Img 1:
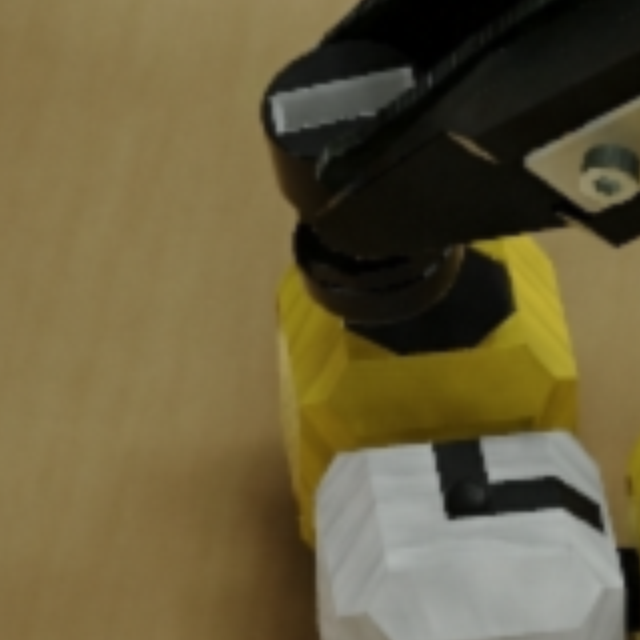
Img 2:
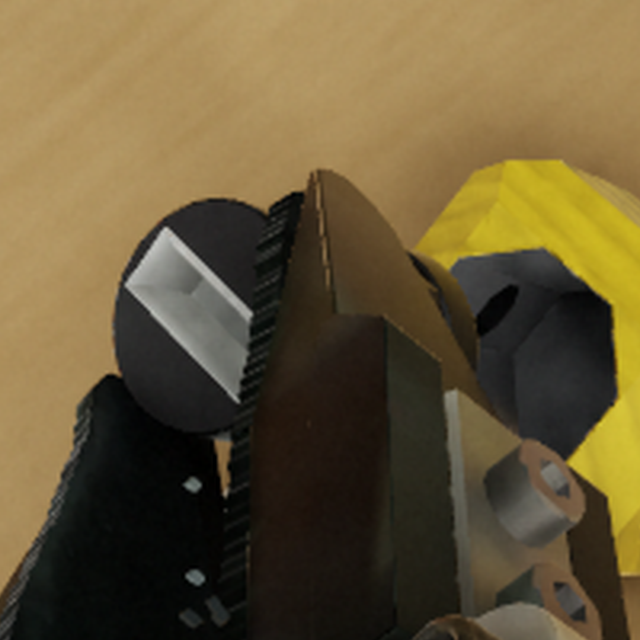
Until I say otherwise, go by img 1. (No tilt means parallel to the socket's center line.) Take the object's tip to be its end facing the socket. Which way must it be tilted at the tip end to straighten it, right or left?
left

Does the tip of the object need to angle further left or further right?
Further left

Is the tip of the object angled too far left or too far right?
Too far right

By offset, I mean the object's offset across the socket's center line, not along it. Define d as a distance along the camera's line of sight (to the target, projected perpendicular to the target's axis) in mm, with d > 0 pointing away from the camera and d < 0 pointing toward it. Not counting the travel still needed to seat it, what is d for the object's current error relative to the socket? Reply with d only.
-4.9

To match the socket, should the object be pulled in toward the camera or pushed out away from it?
Pushed out

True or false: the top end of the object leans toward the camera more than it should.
True

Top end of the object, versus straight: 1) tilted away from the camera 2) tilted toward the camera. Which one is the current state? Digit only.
2

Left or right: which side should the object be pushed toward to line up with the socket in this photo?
right
